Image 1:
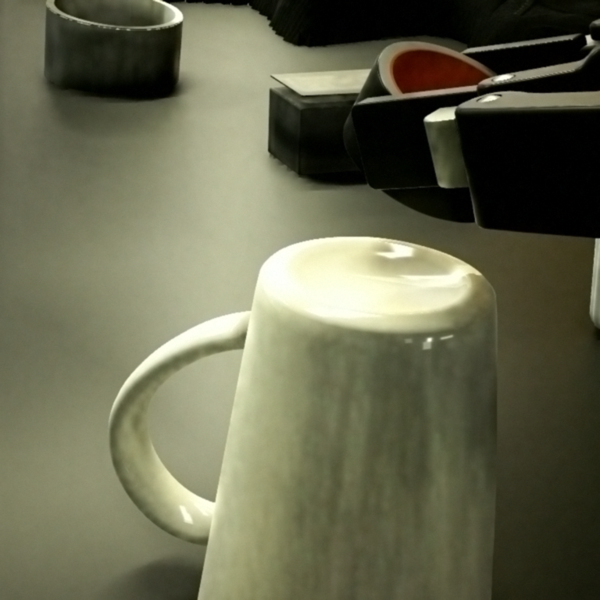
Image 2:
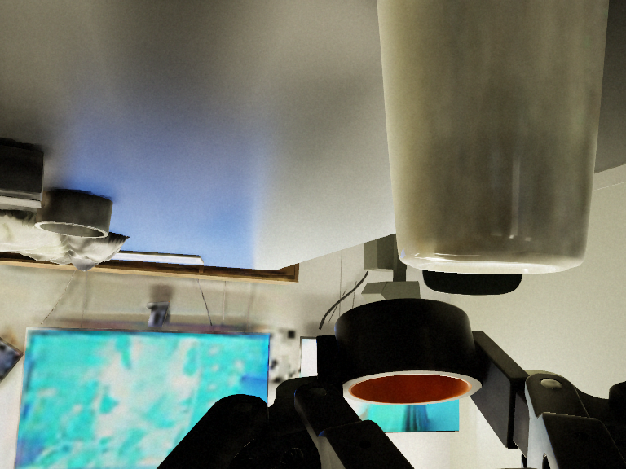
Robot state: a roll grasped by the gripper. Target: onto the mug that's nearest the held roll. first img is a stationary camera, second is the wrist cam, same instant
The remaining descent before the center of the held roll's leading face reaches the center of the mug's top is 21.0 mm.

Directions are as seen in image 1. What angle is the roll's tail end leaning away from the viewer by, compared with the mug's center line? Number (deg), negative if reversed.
-14
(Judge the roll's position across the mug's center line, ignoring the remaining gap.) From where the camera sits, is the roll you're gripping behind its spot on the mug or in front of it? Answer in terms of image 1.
Behind
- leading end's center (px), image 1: (422, 164)
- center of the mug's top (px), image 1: (378, 273)
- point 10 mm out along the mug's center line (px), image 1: (382, 236)
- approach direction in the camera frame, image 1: [-0.08, 0.91, 0.41]
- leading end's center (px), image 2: (400, 324)
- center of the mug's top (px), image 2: (485, 268)
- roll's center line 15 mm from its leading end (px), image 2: (404, 366)
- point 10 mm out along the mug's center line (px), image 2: (485, 297)
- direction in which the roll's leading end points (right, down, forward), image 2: [0.01, -0.84, 0.54]
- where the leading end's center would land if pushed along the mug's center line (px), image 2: (401, 265)
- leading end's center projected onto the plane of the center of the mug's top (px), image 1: (413, 238)
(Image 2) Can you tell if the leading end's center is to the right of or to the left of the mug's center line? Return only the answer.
left
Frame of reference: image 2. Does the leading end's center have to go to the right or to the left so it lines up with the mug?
right
